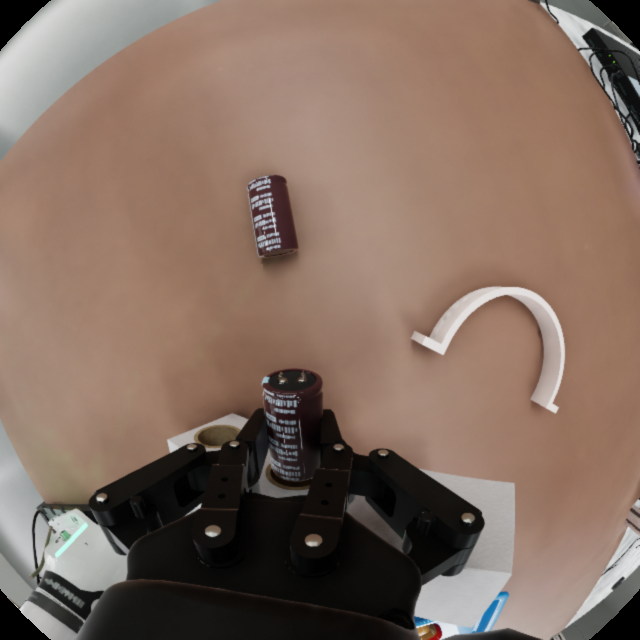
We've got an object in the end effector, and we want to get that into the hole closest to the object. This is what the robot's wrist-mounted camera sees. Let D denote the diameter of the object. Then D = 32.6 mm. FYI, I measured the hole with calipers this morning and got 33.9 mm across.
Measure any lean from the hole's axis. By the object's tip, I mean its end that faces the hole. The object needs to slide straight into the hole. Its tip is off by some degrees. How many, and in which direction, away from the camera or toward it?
8 degrees, away from the camera.

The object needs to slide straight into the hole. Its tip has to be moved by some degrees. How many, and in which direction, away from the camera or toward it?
8 degrees, toward the camera.

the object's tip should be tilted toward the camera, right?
yes
